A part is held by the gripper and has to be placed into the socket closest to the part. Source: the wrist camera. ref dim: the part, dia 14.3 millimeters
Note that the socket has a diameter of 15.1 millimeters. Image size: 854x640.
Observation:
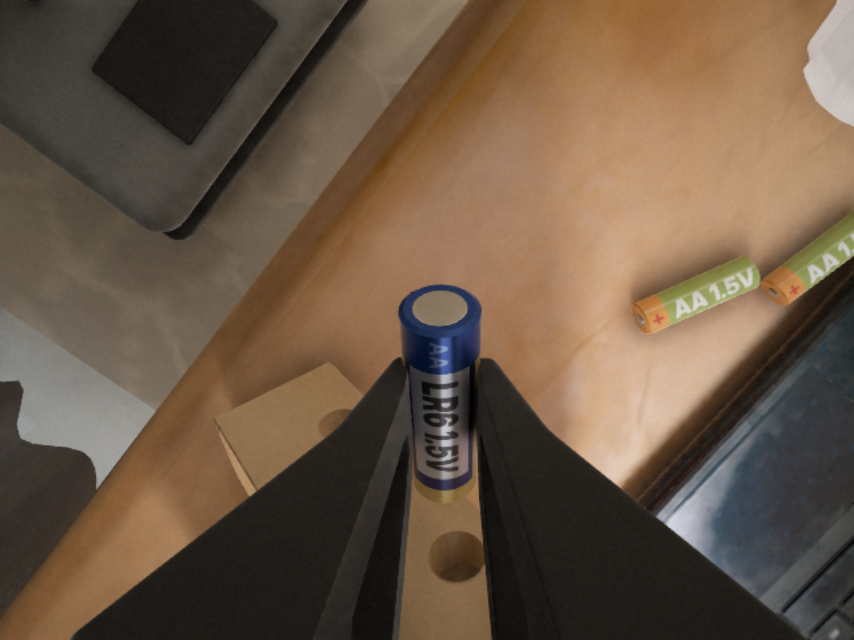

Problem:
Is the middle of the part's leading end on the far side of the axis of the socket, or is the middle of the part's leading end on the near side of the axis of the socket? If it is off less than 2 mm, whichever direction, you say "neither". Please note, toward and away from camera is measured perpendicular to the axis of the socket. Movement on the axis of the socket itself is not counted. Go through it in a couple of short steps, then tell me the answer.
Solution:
Leading end at x=444, y=478, socket at x=456, y=555
Gap along the axis ≈ 33.5 mm
Pushed straight in, it lands at x=457, y=565
Its miss has a component of 10.0 px to the near side
Scale that way ≈ 3.44 px/mm
Offset = 10.0 / 3.44 = 2.9 mm
=> near side

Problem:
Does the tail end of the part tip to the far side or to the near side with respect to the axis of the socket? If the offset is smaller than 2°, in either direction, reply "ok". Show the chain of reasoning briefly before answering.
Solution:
If it were straight, the part would be seen about 41° from end-on
It's seen about 34° from end-on
Its tail end leans 41 - 34 = 7° to the near side, so its leading end points to the far side
=> near side

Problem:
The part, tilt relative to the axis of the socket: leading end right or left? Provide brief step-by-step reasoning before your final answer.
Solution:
Leading end at x=444, y=478
50 mm back along its center line: x=439, y=309
If it were straight, that would be at x=416, y=291
The difference has a component of 20.0 px right
At about 5.68 px/mm, that's 20.0 / 5.68 = 3.5 mm
Its tail end leans asin(3.5 / 50) = 4° that way, so its leading end points left
=> left

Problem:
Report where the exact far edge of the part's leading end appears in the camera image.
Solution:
x=440, y=452

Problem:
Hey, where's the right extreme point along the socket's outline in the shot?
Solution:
x=485, y=551

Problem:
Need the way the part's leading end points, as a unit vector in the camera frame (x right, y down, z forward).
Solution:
[0.04, 0.76, 0.65]

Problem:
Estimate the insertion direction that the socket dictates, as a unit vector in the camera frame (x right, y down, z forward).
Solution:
[0.12, 0.82, 0.56]

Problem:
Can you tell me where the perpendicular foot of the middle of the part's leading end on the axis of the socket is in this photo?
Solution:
x=443, y=468
